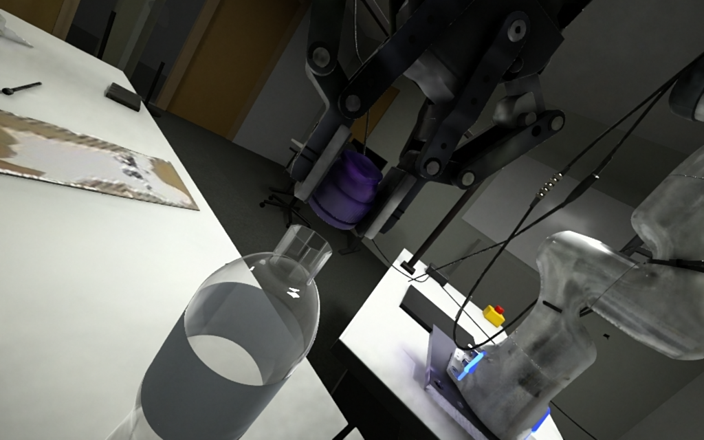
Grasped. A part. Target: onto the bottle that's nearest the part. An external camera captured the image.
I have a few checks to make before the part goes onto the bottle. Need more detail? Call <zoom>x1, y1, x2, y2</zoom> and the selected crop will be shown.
<zoom>230, 110, 400, 280</zoom>
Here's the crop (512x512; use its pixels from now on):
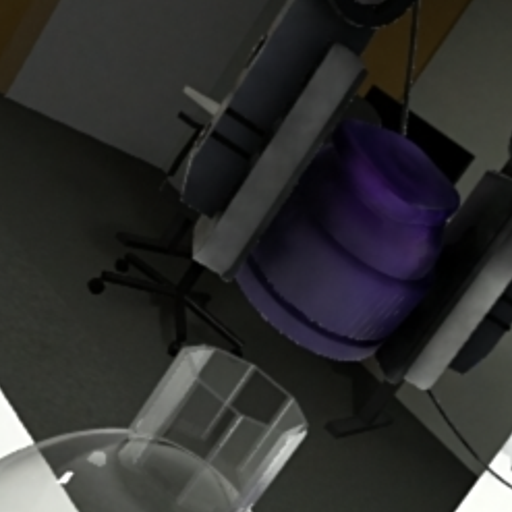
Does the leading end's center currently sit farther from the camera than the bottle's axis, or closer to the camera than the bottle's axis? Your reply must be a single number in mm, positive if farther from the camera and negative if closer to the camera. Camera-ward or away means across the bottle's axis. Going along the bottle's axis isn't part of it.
-1.3
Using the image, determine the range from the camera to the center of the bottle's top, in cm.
14.3 cm
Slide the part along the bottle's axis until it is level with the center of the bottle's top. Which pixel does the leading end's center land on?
[238, 384]
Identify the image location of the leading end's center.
[306, 288]
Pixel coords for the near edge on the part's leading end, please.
[274, 329]
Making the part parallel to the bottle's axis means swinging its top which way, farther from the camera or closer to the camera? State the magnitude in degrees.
Farther, 18 degrees
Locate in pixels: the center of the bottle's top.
[247, 387]
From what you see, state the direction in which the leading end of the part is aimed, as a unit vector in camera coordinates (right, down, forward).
[-0.60, 0.64, 0.49]
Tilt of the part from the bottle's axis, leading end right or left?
Left
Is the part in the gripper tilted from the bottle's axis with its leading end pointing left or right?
Left
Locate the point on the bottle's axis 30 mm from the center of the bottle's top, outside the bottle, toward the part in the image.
[342, 252]
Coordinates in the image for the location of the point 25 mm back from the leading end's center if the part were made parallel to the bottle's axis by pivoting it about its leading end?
[391, 168]
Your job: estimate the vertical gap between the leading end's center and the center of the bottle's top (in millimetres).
21.5 mm
